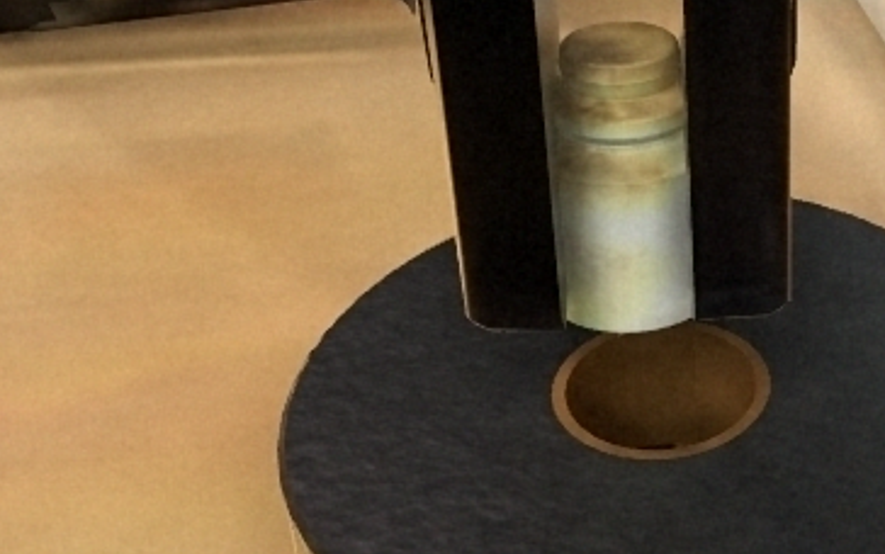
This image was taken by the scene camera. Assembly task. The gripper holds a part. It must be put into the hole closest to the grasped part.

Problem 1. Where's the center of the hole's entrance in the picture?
[661, 386]
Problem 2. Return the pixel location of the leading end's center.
[633, 290]
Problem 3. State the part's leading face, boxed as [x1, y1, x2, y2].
[543, 247, 722, 337]
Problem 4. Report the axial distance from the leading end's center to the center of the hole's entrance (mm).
6.7
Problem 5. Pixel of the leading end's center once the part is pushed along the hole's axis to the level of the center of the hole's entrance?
[638, 358]
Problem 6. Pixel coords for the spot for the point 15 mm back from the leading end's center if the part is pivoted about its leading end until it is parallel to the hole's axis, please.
[622, 124]
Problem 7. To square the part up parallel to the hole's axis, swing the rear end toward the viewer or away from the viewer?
Toward
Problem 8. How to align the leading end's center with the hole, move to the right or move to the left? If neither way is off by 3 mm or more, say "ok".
ok
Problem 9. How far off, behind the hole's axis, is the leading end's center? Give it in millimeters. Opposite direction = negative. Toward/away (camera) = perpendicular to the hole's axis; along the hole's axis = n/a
+3.6
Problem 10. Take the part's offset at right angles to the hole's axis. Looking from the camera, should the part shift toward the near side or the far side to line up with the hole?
Near side
